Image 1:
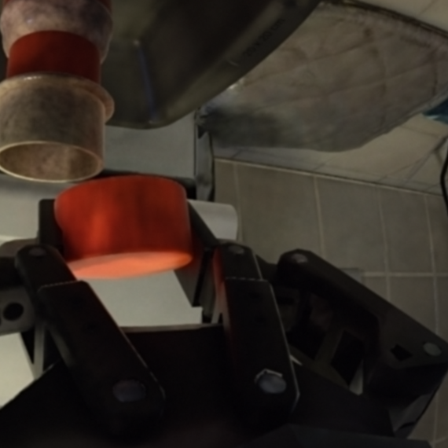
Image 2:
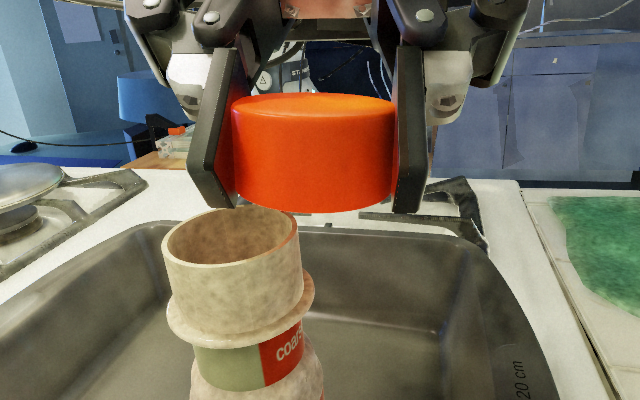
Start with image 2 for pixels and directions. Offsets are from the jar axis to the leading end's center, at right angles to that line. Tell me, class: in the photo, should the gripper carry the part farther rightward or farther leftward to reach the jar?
It should carry it farther leftward.
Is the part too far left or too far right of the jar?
right
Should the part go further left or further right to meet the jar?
left
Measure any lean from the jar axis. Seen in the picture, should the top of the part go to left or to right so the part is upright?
left
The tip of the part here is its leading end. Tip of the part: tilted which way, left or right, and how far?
5° to the left
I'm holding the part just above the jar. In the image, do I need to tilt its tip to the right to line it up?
Yes
